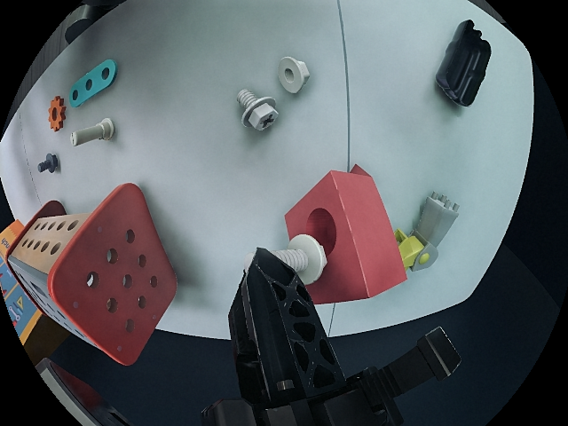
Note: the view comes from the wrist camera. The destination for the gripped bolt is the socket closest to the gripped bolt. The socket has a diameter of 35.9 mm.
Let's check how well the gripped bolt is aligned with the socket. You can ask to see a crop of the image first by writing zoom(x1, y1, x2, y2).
zoom(210, 190, 360, 340)
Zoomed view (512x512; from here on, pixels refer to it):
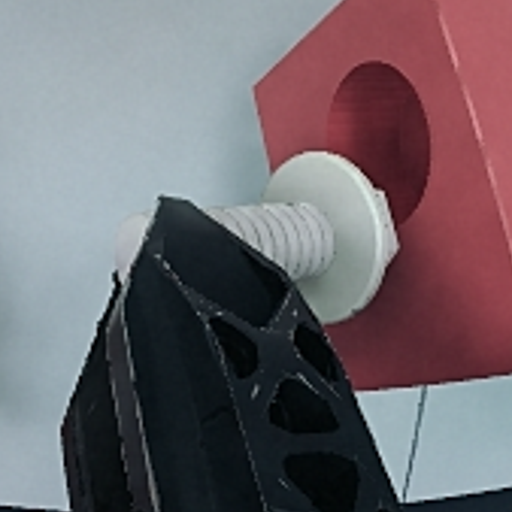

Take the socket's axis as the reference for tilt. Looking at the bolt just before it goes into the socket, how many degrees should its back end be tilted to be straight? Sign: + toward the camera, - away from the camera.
-14°

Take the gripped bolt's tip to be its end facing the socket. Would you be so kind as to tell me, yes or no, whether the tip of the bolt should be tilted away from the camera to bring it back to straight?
No

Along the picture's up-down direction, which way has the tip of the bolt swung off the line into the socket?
Downward

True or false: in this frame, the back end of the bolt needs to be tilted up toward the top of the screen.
False

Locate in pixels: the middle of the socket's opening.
(373, 146)

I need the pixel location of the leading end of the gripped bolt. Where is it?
(356, 233)

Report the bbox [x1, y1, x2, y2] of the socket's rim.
[326, 61, 430, 230]

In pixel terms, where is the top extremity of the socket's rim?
(362, 63)

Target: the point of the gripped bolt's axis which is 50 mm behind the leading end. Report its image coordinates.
(153, 256)

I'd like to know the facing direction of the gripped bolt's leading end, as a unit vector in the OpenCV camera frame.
[0.75, 0.07, 0.65]

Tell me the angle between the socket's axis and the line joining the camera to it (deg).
52°

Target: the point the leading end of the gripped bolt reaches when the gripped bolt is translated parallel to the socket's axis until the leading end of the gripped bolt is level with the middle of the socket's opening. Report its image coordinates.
(373, 230)
